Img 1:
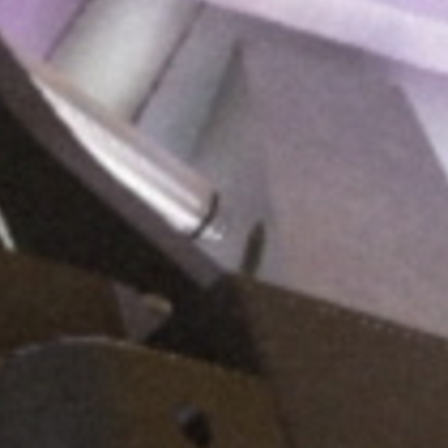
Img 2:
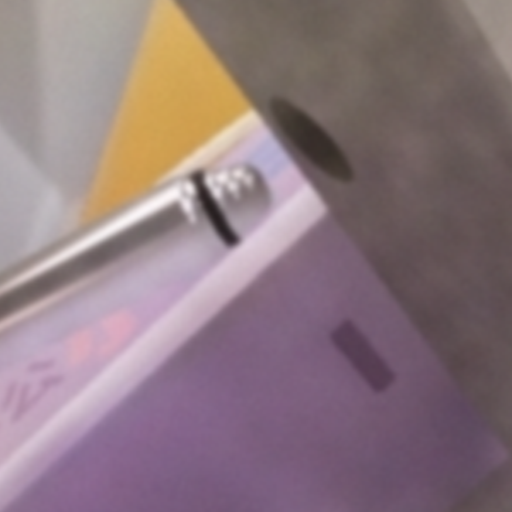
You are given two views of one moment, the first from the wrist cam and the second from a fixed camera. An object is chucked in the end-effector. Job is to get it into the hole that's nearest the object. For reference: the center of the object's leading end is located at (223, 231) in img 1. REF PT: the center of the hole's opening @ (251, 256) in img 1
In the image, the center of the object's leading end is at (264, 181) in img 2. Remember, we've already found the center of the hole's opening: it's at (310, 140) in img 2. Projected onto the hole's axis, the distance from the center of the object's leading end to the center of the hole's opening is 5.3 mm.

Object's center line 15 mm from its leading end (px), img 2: (130, 253)
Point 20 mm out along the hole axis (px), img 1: (127, 216)
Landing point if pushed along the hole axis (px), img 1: (255, 242)
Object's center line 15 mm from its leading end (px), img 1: (147, 178)
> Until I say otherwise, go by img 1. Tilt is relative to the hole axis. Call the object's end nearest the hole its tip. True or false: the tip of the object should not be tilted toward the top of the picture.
False
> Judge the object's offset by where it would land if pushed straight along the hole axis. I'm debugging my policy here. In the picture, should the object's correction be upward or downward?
Downward
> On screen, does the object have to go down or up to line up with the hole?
Down
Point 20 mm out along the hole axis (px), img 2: (153, 283)
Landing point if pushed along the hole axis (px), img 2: (305, 144)
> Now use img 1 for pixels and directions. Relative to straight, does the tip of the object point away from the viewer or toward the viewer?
away
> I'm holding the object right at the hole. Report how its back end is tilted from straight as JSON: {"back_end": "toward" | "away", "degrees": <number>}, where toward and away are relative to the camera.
{"back_end": "toward", "degrees": 15}
